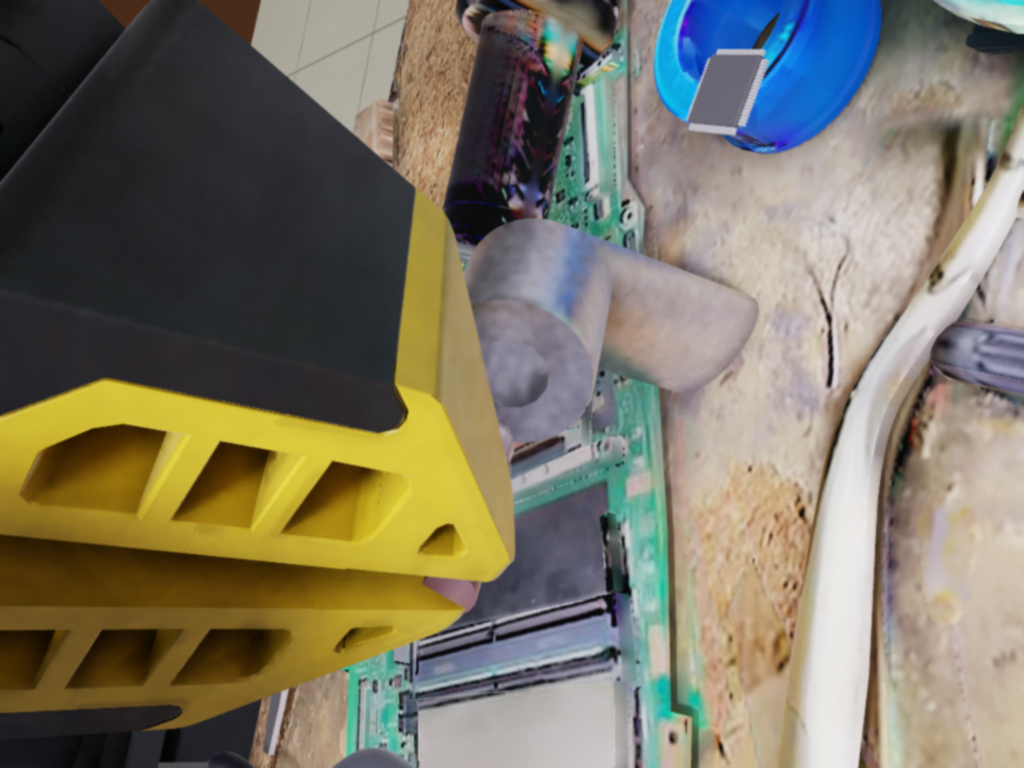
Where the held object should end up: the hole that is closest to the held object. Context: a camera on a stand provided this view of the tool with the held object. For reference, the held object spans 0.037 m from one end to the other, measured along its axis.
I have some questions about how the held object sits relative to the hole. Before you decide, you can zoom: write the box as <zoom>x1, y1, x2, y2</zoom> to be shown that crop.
<zoom>420, 320, 600, 500</zoom>
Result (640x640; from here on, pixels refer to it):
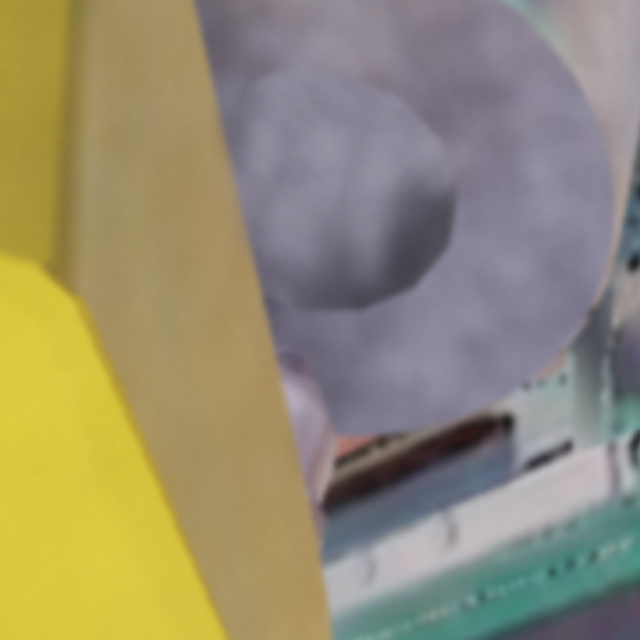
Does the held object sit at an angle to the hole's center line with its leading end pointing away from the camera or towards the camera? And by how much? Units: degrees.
1.3° away
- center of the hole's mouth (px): (319, 193)
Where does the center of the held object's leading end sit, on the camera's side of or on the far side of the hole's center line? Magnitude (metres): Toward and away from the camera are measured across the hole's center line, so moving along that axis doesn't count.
0.0042 m to the far side
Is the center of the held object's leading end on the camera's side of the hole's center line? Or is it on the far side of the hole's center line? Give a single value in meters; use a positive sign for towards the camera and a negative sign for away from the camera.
-0.0042
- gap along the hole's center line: 0.0068 m
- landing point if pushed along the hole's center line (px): (316, 277)
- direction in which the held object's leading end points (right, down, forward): [0.16, -0.51, 0.84]
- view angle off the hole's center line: 33.2°
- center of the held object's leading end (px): (288, 366)
